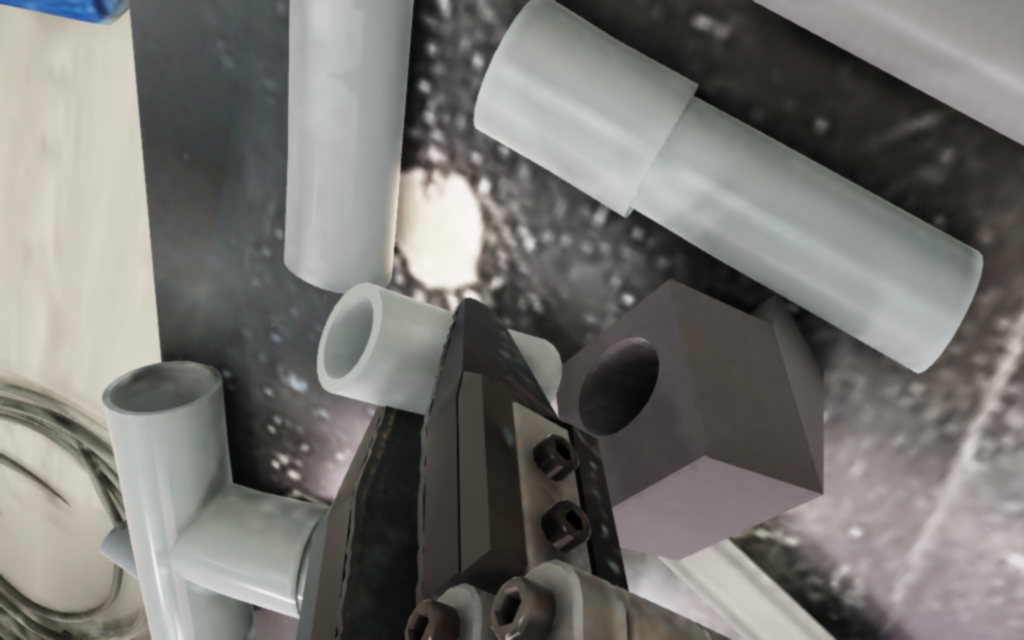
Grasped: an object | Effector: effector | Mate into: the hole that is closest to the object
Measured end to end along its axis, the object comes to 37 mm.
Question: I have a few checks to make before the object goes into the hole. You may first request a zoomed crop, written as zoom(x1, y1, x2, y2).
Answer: zoom(220, 50, 810, 640)
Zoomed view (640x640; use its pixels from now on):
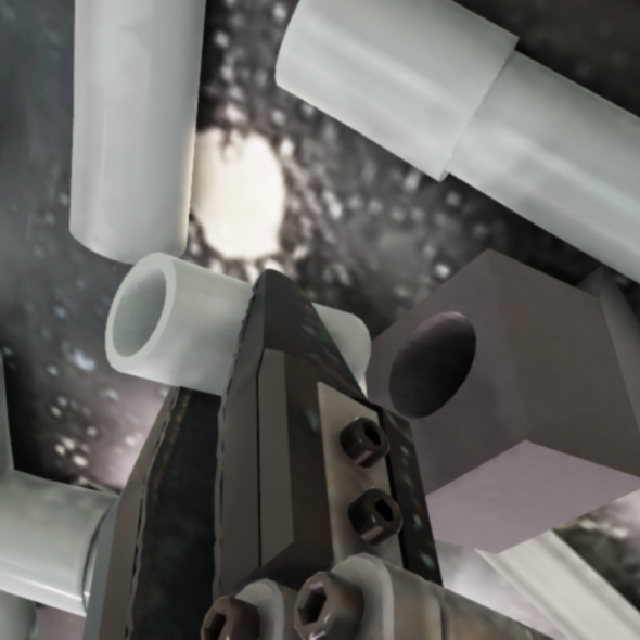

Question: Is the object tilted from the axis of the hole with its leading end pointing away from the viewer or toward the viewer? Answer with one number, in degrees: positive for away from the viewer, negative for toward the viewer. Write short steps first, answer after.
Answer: If it were straight, the object would be seen about 60° from end-on
It's seen about 48° from end-on
Its tail end leans 60 - 48 = 12° toward the viewer, so its leading end points away from the viewer
=> 12

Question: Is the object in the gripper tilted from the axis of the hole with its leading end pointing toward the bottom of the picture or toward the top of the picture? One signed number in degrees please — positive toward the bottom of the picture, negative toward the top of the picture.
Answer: -2

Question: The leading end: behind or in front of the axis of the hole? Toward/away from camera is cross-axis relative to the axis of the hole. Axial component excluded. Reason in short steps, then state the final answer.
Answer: Leading end at [324, 362], hole at [430, 364]
Gap along the axis ≈ 19.3 mm
Pushed straight in, it lands at [412, 391]
Its miss has a component of 7.9 px away from the viewer
Scale that way ≈ 3.34 px/mm
Offset = 7.9 / 3.34 = 2.4 mm
=> behind
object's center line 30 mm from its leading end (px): [178, 320]
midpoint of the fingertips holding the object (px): [248, 308]
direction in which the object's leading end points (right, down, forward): [0.72, 0.26, 0.64]
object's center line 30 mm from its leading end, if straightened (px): [163, 309]
